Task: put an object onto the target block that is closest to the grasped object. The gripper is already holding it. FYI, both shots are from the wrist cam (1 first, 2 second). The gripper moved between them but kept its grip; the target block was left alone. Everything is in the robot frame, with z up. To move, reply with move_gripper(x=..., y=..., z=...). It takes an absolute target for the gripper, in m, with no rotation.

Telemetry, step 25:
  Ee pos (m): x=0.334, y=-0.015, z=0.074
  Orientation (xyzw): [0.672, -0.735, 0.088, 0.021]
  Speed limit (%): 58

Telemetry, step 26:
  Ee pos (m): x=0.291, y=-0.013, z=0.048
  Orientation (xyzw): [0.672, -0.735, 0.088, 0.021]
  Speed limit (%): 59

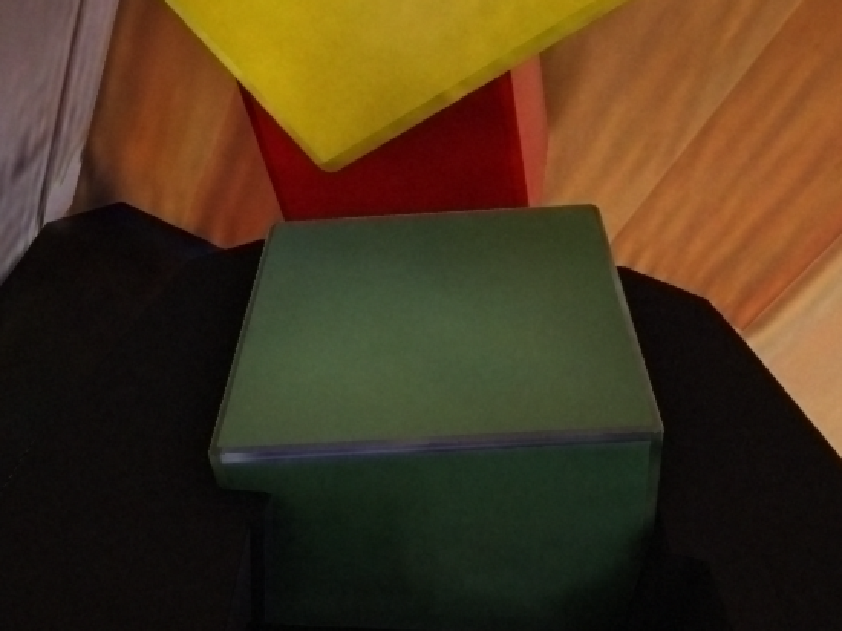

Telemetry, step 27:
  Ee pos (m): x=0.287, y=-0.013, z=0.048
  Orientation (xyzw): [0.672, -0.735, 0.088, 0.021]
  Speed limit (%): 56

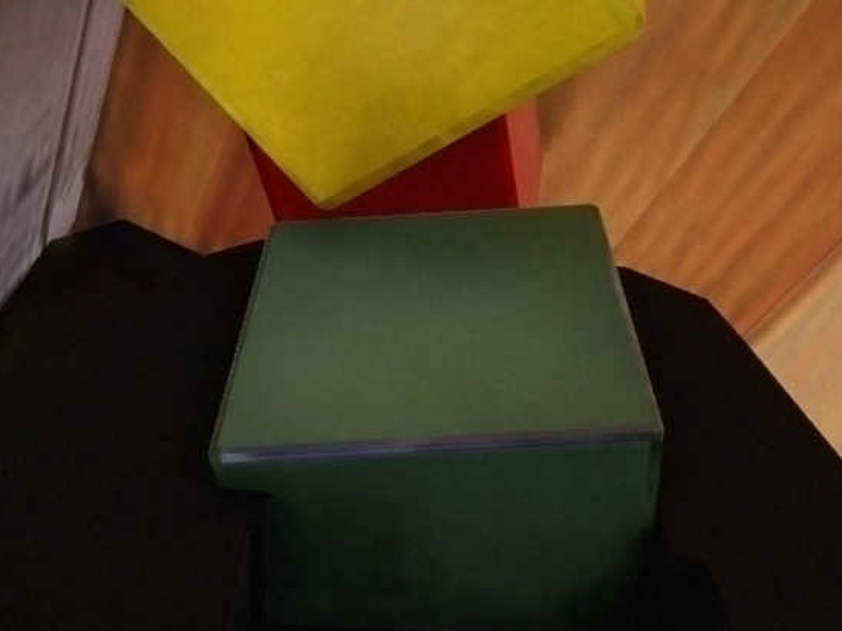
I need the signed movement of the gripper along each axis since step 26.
x=-0.004, y=0.000, z=0.000
